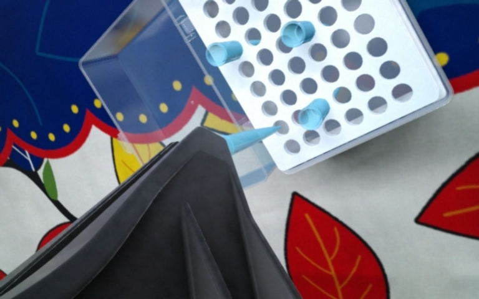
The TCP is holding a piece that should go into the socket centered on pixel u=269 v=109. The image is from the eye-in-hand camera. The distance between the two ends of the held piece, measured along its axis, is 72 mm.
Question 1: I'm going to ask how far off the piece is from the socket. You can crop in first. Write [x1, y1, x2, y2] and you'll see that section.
[220, 70, 320, 170]
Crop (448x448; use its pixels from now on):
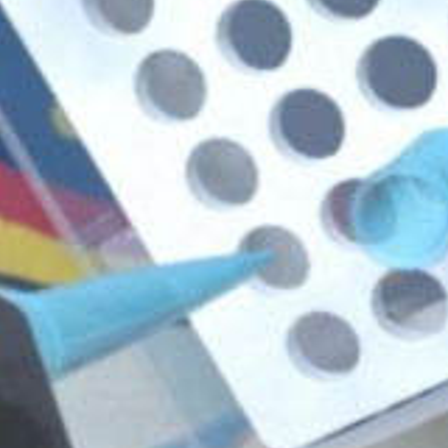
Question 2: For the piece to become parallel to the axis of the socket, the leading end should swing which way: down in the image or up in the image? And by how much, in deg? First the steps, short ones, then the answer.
Leading end at (267, 258)
30 mm back along its center line: (139, 303)
If it were straight, that would be at (161, 354)
The difference has a component of 46.2 px up in the image
At about 11.02 px/mm, that's 46.2 / 11.02 = 4.2 mm
Its rear end leans asin(4.2 / 30) = 8° that way, so its leading end points down in the image
=> Up, 8 deg
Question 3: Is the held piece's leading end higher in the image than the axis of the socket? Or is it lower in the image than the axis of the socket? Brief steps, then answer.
Leading end at (267, 258), socket at (220, 176)
Gap along the axis ≈ 6.3 mm
Pushed straight in, it lands at (285, 241)
Its miss has a component of 57.3 px down in the image
Scale that way ≈ 9.32 px/mm
Offset = 57.3 / 9.32 = 6.1 mm
=> Lower
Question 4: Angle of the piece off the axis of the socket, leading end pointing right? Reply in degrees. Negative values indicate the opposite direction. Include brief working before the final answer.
Leading end at (267, 258)
30 mm back along its center line: (139, 303)
If it were straight, that would be at (161, 354)
The difference has a component of 24.6 px left
At about 11.1 px/mm, that's 24.6 / 11.1 = 2.2 mm
Its rear end leans asin(2.2 / 30) = 4° that way, so its leading end points right
=> +4
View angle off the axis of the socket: 23 deg
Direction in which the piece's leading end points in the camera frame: [0.45, -0.18, 0.87]
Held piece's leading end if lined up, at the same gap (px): (200, 191)
